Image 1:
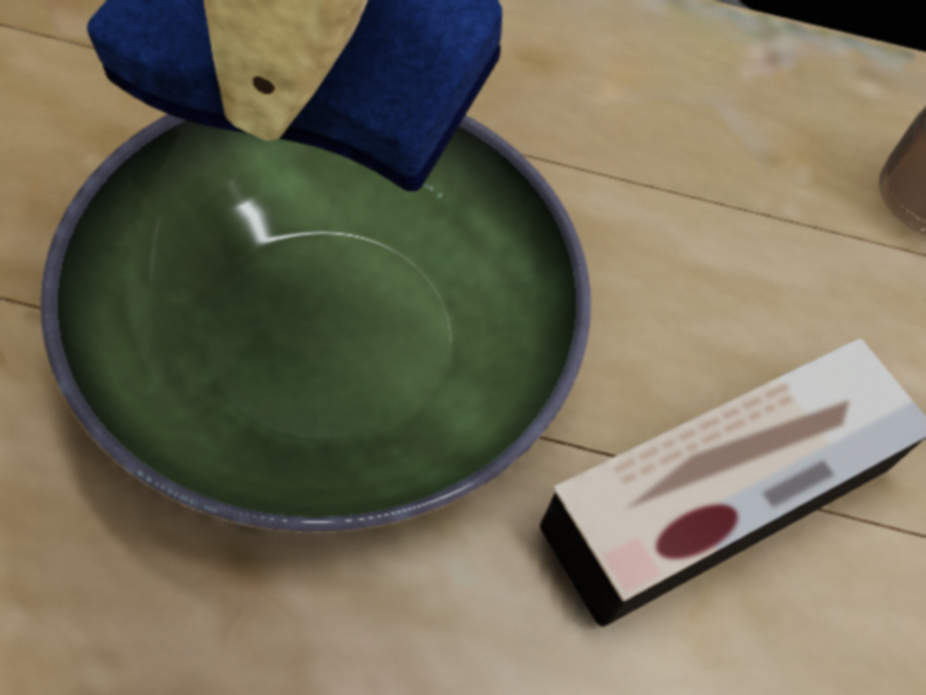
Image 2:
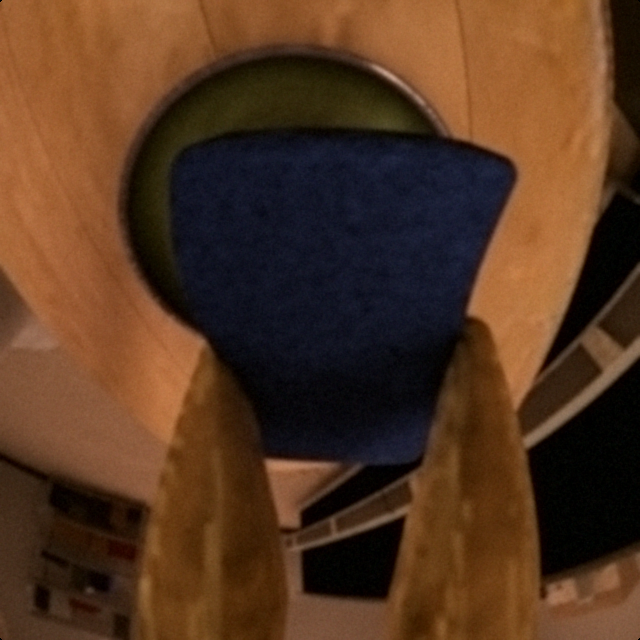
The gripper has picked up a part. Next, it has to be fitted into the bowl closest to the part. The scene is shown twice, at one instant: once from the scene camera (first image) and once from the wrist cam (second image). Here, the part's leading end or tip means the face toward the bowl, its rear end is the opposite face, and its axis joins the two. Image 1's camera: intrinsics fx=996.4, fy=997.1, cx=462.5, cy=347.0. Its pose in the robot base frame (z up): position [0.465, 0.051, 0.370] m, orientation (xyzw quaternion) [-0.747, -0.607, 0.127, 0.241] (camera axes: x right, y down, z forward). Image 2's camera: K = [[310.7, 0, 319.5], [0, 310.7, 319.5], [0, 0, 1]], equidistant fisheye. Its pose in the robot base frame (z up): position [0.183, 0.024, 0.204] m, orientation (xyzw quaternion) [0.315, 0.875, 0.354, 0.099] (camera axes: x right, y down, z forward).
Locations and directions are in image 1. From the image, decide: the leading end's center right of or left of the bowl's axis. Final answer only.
Left
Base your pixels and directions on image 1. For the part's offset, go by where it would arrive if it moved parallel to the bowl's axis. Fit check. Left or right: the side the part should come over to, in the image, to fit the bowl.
Right
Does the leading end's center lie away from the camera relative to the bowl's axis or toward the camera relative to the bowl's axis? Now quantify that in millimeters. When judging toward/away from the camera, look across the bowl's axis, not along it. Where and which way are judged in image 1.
Away, 24.4 mm
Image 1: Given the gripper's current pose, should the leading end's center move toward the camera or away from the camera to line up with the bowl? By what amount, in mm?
Toward, 24.4 mm
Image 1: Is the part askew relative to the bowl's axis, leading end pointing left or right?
Right
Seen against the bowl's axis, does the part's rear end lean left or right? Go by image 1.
Left
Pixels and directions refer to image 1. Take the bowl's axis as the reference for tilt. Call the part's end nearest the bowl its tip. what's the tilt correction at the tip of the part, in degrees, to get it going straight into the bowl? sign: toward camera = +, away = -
+3°
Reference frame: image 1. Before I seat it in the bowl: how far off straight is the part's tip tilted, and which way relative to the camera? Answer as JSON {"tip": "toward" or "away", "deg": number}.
{"tip": "away", "deg": 3}
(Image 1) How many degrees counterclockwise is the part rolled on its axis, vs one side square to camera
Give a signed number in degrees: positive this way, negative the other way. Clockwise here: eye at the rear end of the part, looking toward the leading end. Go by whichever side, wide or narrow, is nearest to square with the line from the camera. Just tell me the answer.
-33
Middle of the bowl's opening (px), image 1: [325, 271]
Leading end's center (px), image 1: [305, 65]
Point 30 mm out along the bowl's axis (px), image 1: [323, 223]
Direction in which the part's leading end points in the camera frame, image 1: [-0.01, 0.47, 0.88]
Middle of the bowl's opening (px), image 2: [291, 241]
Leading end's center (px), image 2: [341, 321]
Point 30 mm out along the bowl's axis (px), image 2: [289, 271]
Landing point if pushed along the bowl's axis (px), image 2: [324, 213]
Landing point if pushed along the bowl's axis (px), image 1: [311, 221]
